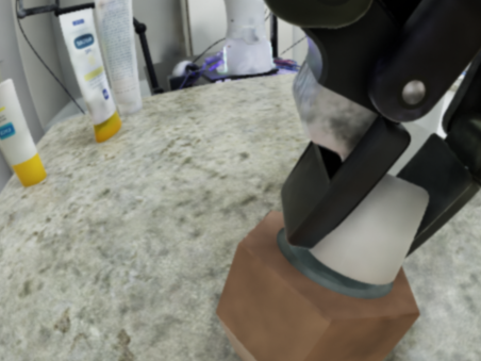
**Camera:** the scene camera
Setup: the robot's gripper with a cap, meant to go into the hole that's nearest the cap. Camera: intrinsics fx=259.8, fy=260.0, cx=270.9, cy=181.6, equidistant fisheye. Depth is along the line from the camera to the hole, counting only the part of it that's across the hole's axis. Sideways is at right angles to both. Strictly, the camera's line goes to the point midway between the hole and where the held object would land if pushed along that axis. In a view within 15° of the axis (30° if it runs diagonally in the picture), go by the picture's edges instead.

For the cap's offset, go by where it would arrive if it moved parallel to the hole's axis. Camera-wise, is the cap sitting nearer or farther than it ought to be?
nearer

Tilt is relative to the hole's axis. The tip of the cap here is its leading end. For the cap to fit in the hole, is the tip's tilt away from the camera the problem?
No

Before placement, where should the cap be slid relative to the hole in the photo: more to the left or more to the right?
It should be slid more to the left.

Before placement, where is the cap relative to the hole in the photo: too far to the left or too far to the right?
It's too far to the right.

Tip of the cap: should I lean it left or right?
Left.

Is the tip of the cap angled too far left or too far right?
Too far right

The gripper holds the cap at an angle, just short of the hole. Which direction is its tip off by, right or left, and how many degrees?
Right, 3 degrees
